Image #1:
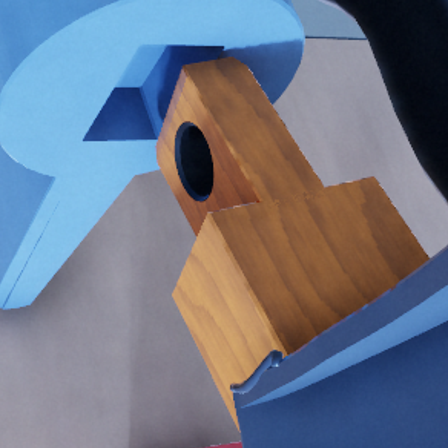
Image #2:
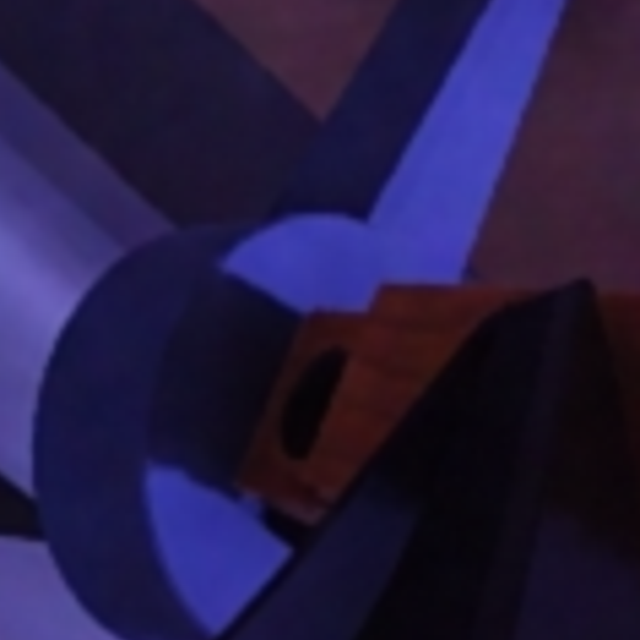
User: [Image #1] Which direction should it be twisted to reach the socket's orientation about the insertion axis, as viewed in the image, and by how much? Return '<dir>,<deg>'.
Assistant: clockwise,9
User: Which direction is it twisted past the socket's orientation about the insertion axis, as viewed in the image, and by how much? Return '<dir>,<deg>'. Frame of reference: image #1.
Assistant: counterclockwise,9
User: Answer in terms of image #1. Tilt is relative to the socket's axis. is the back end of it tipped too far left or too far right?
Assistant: right
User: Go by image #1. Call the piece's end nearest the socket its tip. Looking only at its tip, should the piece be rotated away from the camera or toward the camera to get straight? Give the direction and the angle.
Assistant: Toward the camera, 4°
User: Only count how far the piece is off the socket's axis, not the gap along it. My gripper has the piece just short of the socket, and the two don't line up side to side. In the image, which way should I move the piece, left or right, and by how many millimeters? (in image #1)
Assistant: Left, 5.6 mm
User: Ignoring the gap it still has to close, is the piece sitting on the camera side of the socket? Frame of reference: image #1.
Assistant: No
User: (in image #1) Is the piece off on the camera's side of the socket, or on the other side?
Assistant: the other side
